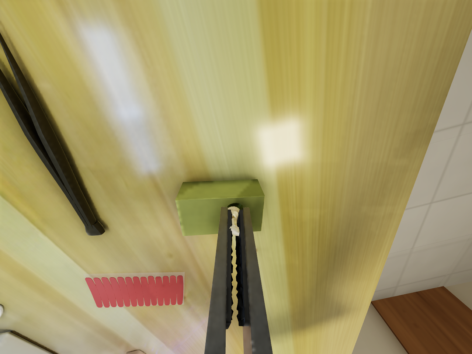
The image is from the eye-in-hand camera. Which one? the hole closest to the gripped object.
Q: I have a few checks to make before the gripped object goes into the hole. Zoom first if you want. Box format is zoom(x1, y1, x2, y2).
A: zoom(170, 170, 270, 270)
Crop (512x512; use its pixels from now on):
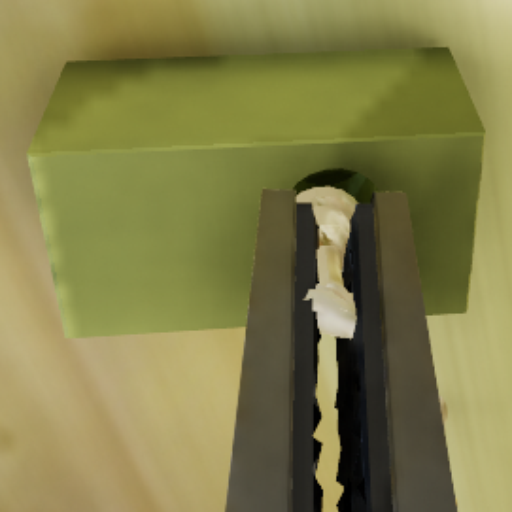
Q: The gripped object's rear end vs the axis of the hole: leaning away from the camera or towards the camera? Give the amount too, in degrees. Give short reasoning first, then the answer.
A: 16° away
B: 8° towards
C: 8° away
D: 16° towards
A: Leading end at [322, 227]
20 mm back along its center line: [332, 302]
If it were straight, that would be at [335, 343]
The difference has a component of 35.6 px towards the camera
At about 6.35 px/mm, that's 35.6 / 6.35 = 5.6 mm
Its rear end leans asin(5.6 / 20) = 16° that way, so its leading end points away from the camera
Answer: D
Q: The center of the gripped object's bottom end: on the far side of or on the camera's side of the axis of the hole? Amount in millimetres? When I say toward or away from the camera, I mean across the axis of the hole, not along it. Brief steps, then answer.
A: Leading end at [322, 227], hole at [333, 209]
Gap along the axis ≈ 4.1 mm
Pushed straight in, it lands at [320, 208]
Its miss has a component of 2.2 px towards the camera
Scale that way ≈ 5.58 px/mm
Offset = 2.2 / 5.58 = 0.4 mm
Answer: 0.4 mm to the camera's side
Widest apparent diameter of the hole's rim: 99 px
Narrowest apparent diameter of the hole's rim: 78 px
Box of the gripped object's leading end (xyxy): [278, 186, 366, 268]
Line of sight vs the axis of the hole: 40°
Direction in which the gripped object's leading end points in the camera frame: [-0.07, -0.19, 0.98]
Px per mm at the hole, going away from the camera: 5.6
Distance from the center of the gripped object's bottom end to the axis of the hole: 1.8 mm
